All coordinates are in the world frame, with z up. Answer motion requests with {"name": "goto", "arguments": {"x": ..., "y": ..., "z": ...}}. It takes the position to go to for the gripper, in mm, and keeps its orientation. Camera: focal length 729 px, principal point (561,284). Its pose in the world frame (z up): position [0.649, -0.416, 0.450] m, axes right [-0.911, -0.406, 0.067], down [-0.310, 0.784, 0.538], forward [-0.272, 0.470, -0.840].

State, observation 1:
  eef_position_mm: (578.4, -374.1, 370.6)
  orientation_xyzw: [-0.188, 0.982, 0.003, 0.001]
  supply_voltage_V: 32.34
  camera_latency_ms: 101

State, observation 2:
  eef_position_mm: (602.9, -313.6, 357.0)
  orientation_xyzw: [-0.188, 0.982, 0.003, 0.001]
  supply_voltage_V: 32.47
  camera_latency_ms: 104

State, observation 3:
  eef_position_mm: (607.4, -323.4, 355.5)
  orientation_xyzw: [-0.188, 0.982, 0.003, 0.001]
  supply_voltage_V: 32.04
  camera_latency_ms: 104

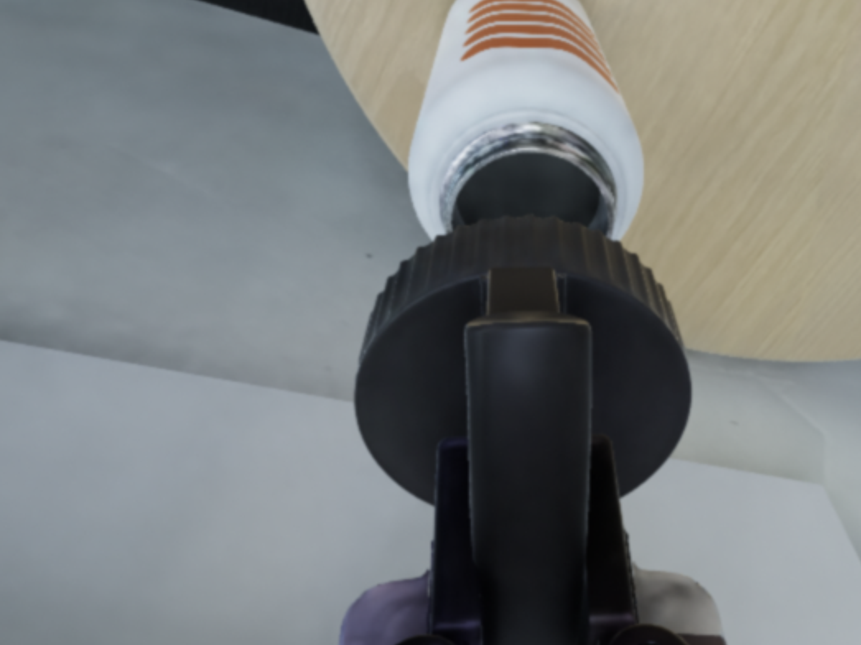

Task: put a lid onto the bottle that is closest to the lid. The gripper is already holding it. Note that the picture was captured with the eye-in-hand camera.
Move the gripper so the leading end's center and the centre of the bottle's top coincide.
{"name": "goto", "arguments": {"x": 596.9, "y": -309.8, "z": 265.7}}

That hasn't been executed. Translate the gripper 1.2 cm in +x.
{"name": "goto", "arguments": {"x": 619.4, "y": -323.4, "z": 355.5}}

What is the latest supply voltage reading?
32.04 V
